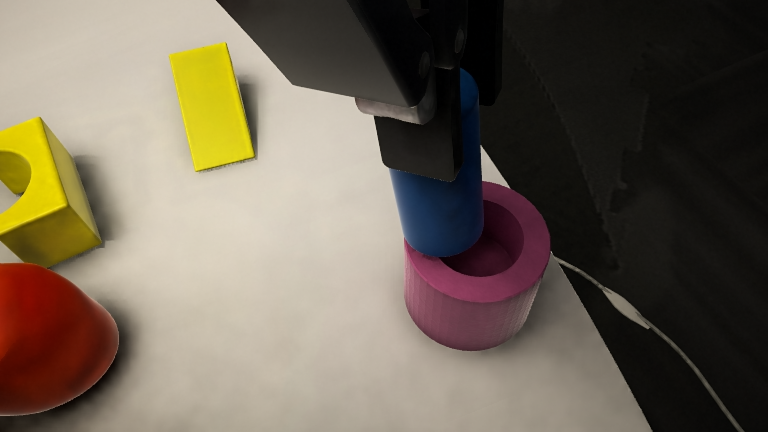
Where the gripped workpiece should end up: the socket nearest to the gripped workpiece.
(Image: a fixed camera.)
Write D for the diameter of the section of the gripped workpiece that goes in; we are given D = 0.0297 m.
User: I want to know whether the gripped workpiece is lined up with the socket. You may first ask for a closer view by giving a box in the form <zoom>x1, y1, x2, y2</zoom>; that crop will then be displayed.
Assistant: <zoom>310, 70, 570, 330</zoom>
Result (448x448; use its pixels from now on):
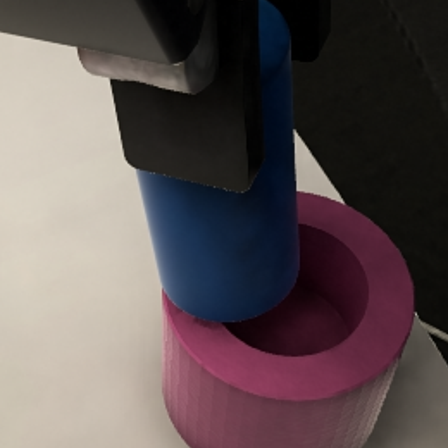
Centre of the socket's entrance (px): (288, 286)
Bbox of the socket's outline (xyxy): [208, 222, 368, 356]
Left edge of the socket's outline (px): (208, 274)
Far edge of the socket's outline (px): (295, 222)
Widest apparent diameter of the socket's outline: 161 px
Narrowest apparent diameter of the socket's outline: 133 px
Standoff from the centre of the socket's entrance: 3.3 mm
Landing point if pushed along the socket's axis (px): (228, 275)

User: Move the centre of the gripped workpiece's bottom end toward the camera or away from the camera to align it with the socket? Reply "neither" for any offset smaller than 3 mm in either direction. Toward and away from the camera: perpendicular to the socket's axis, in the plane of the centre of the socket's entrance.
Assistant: neither

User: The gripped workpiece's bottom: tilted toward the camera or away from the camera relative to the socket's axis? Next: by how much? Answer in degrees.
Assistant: Toward, 2 degrees
